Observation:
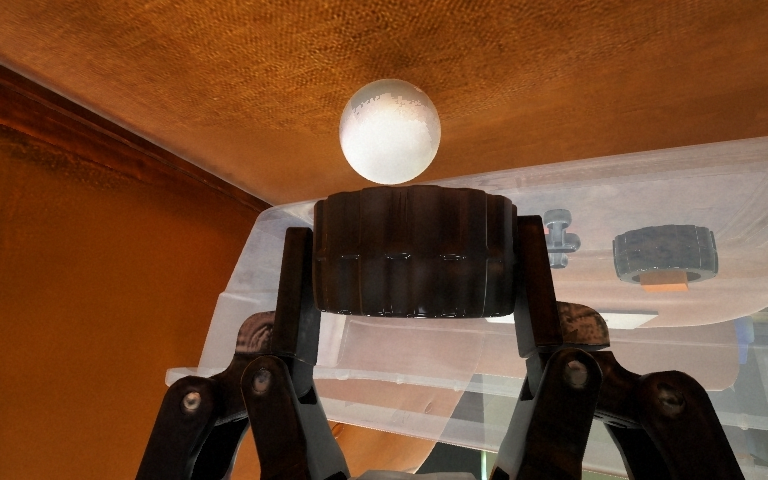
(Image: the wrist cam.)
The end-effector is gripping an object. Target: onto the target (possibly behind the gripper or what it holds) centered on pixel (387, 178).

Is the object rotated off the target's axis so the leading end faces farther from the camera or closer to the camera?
closer

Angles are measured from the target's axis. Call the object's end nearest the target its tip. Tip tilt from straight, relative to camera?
10° toward the camera.

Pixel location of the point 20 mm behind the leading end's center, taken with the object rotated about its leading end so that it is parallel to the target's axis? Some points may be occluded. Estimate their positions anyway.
[412, 272]

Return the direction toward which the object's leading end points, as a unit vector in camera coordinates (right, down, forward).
[0.02, -0.99, 0.13]

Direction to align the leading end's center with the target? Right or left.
left

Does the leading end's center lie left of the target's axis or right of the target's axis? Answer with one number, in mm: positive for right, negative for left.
+8.6

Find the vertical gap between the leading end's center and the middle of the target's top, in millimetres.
15.3

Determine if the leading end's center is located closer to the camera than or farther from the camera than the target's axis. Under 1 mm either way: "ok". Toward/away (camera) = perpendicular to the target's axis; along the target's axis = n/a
closer

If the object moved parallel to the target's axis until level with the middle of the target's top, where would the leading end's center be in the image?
[414, 165]

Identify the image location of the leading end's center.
[413, 209]
